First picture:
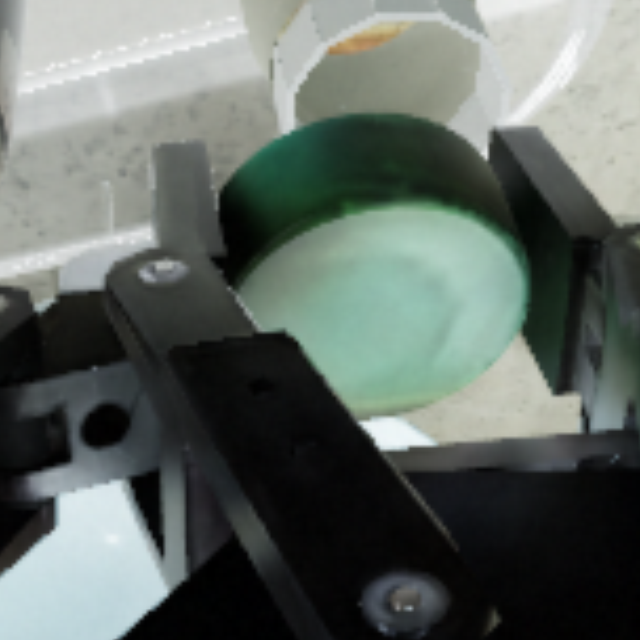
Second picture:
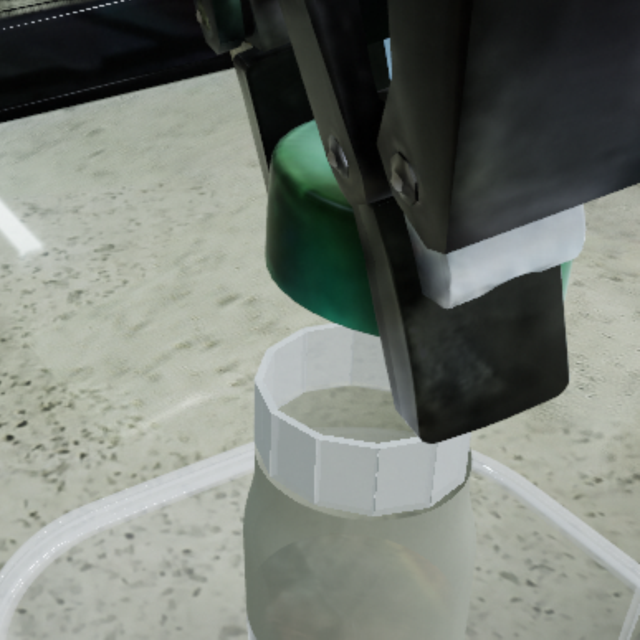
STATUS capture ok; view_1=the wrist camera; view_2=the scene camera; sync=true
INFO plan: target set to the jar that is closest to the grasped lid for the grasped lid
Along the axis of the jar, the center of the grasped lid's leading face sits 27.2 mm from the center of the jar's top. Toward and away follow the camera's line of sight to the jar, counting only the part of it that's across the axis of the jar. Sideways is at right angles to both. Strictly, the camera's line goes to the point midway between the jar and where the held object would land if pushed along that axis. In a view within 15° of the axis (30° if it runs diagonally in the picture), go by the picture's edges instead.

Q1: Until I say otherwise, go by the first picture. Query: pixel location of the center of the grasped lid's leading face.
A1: (353, 232)
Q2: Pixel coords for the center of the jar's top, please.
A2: (398, 114)
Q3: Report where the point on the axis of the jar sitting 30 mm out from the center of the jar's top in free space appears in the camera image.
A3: (440, 237)
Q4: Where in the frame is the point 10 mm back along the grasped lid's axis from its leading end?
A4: (365, 283)
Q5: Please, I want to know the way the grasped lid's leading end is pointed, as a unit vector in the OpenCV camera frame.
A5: [-0.01, -0.63, 0.78]
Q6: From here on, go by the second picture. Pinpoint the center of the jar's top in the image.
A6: (365, 379)
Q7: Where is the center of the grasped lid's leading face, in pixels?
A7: (411, 272)
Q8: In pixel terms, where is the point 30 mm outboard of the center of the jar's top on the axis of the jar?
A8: (376, 220)
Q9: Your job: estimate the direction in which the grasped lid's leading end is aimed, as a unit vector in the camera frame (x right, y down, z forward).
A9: [0.02, 0.86, 0.52]
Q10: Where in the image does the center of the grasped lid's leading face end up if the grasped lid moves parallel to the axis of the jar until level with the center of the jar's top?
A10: (397, 419)
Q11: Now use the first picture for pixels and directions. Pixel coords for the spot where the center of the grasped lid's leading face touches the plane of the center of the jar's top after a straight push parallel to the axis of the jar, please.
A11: (324, 121)
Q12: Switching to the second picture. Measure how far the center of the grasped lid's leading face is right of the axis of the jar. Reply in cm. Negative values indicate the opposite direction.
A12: 0.57
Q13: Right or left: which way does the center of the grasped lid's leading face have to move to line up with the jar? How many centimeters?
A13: 0.57 cm left
